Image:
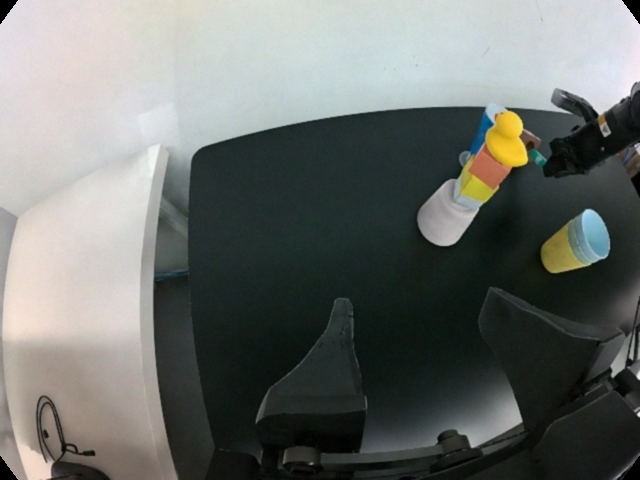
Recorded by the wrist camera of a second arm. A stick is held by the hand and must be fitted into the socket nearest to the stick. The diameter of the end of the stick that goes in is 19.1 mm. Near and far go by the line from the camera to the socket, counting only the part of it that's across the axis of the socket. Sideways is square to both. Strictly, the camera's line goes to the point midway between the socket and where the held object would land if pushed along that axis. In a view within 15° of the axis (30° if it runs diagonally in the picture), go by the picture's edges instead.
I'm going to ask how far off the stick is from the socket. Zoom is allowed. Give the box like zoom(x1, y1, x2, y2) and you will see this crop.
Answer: zoom(480, 90, 580, 190)
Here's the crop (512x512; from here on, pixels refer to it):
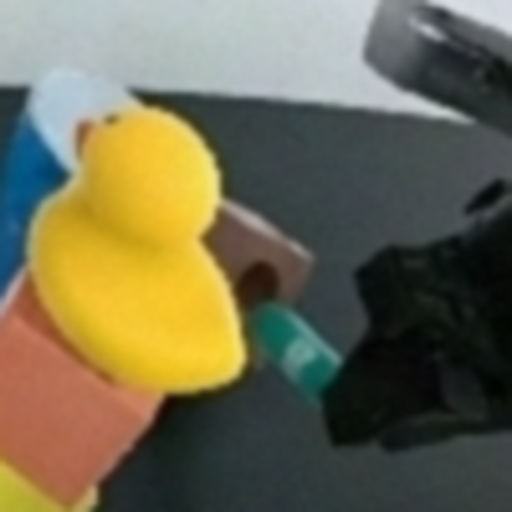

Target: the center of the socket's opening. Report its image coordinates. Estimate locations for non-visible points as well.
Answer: (258, 287)

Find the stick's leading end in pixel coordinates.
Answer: (264, 319)

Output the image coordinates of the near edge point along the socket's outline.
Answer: (242, 273)

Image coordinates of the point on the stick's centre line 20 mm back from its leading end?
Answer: (293, 347)

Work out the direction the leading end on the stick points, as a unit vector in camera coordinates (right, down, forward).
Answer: [0.02, -0.72, 0.69]

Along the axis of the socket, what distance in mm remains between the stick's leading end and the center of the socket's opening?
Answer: Hard to tell from this far: about 0 to 49 mm. A closer look would help.

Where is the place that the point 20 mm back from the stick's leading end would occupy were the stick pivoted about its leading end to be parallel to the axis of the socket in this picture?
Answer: (292, 344)

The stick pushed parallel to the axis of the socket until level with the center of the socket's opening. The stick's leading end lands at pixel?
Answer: (263, 318)

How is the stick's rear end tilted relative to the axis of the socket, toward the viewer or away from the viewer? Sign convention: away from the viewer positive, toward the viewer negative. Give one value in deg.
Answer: 3

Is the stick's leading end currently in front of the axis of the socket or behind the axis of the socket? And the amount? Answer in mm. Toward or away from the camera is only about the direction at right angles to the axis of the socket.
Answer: Can't tell exactly from this view: somewhere between 3.0 mm behind and 15.0 mm behind. A closer look or another angle would help.

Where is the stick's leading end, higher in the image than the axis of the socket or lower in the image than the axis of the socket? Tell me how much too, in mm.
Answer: lower, 8.1 mm

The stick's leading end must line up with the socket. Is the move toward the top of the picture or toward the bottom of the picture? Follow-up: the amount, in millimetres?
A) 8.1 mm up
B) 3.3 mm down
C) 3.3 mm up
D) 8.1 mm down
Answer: A
